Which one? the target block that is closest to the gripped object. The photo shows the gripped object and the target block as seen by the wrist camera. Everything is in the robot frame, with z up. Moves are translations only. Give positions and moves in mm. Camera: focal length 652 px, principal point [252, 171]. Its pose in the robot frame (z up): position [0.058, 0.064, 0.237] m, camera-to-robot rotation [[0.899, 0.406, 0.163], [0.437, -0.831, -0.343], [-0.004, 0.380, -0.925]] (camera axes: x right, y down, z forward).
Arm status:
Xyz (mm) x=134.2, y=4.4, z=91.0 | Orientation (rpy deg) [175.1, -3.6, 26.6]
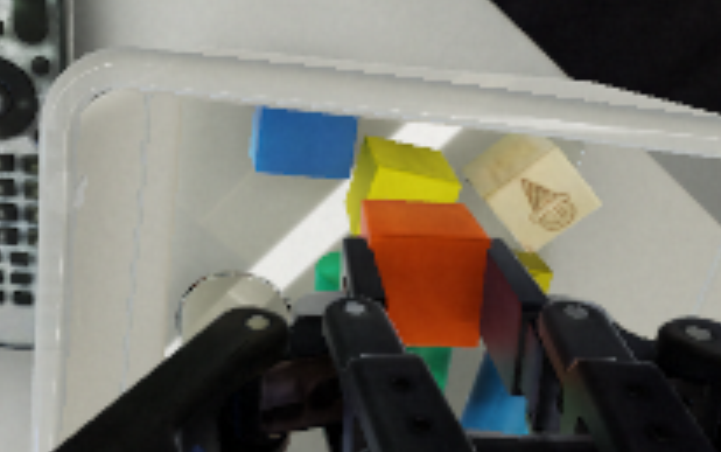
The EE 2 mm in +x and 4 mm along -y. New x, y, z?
x=136.2, y=0.4, z=91.0
